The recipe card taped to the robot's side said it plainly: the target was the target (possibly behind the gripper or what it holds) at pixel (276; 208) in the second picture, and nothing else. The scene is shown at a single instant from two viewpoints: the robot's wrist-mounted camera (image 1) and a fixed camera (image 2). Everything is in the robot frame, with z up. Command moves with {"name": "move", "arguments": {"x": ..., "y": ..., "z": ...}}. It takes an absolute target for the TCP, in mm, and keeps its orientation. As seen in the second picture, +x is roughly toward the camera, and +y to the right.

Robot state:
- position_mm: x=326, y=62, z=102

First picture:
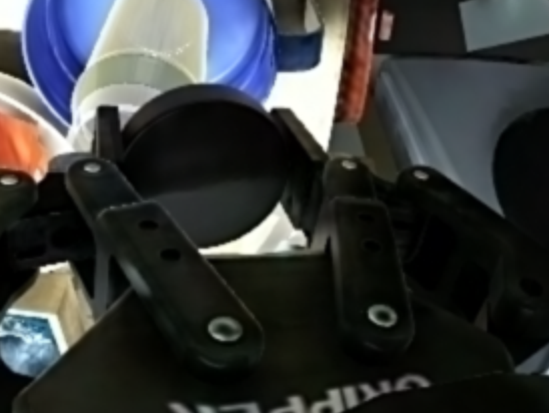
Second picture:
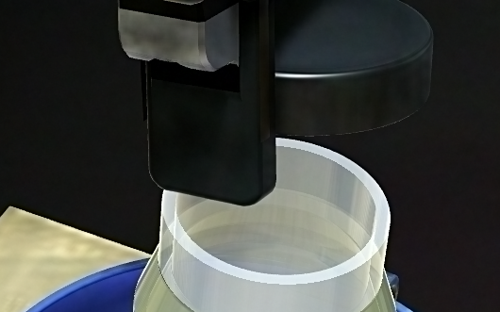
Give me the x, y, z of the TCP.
x=326, y=62, z=102

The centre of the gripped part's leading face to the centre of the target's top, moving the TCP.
{"name": "move", "arguments": {"x": 350, "y": 65, "z": 92}}
